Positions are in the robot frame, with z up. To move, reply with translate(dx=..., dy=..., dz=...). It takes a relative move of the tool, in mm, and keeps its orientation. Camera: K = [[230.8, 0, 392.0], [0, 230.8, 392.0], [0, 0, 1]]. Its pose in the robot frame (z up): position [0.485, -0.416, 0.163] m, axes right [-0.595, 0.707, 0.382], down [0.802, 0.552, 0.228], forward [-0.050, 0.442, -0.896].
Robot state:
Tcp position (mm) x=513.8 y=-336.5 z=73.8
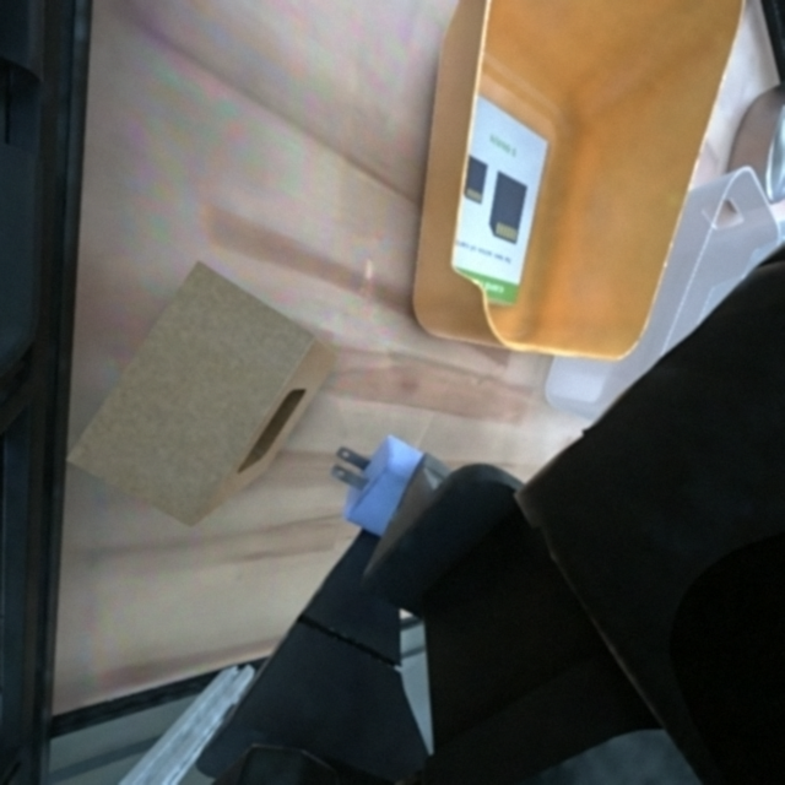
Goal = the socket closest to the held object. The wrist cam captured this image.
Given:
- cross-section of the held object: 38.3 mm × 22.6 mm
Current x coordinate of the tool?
513.8 mm
